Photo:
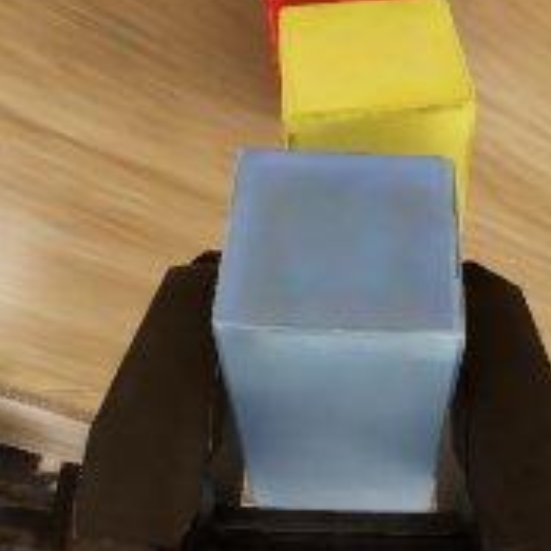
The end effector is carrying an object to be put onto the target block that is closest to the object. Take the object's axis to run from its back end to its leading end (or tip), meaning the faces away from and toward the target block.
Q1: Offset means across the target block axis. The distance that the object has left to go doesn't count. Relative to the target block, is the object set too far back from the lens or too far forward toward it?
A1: Too far forward toward the lens, 2.9 mm.
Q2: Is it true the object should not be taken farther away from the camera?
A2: No
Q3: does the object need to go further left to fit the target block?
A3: no
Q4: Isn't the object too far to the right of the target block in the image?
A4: No
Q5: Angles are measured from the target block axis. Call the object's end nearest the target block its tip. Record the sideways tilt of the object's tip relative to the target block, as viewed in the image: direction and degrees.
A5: Right, 9°
